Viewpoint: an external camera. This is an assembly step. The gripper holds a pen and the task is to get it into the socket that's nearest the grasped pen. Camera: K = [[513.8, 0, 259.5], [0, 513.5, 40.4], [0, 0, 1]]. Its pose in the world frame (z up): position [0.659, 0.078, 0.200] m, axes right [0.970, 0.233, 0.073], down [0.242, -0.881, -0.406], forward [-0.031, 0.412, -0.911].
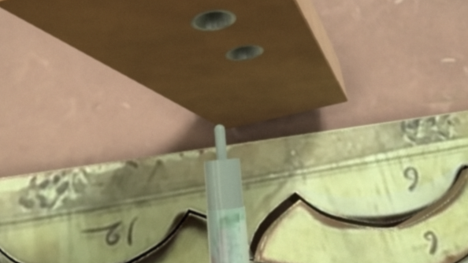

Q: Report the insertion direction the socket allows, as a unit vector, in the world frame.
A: [-0.38, 0.92, 0.00]
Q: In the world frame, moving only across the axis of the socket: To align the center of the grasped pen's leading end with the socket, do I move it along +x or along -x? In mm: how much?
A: 1.5 mm +x
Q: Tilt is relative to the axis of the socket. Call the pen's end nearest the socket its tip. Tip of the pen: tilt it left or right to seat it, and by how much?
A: Left by 3°
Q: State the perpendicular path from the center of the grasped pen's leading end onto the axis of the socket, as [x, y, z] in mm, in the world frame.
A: [1.5, 0.6, 2.2]
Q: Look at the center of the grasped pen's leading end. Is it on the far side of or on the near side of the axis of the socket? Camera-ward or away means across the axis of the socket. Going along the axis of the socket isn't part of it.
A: far side
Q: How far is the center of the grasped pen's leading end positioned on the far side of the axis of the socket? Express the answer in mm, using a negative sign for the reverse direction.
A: 2.2
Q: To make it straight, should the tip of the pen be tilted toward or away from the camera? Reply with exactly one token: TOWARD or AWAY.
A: AWAY
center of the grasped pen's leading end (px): [219, 124]
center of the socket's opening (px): [213, 20]
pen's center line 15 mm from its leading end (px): [224, 200]
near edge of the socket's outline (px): [212, 12]
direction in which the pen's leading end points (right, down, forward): [-0.09, -0.96, 0.25]
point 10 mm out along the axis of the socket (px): [219, 62]
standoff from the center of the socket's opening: 22.7 mm
